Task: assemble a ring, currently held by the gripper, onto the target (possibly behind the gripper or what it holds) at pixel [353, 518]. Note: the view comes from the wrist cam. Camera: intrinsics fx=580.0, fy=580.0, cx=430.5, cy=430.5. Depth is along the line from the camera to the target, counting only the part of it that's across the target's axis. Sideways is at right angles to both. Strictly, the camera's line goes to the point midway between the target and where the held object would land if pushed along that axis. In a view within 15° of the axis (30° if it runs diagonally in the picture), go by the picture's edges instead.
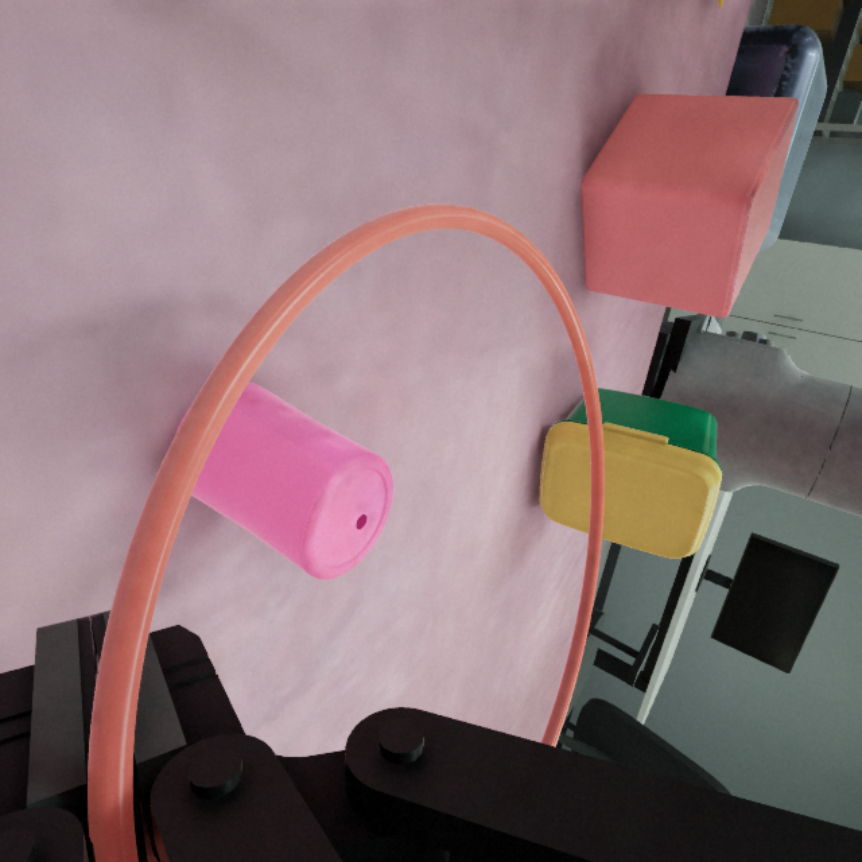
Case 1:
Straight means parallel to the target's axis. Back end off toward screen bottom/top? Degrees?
Toward screen top, 10.6°
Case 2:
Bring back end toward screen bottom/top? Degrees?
Toward screen bottom, 10.6°
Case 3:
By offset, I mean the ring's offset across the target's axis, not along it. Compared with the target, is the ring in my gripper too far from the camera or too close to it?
It's too far from the camera.
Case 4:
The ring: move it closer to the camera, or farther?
Closer
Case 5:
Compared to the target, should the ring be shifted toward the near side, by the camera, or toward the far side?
Toward the near side, 11.6 mm.
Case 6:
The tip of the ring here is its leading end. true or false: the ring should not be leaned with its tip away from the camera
true
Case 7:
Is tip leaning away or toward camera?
away
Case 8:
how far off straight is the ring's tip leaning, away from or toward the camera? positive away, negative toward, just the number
+8.9°
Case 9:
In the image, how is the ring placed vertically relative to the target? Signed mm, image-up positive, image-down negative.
-2.0 mm
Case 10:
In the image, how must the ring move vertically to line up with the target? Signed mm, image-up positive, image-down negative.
+2.0 mm
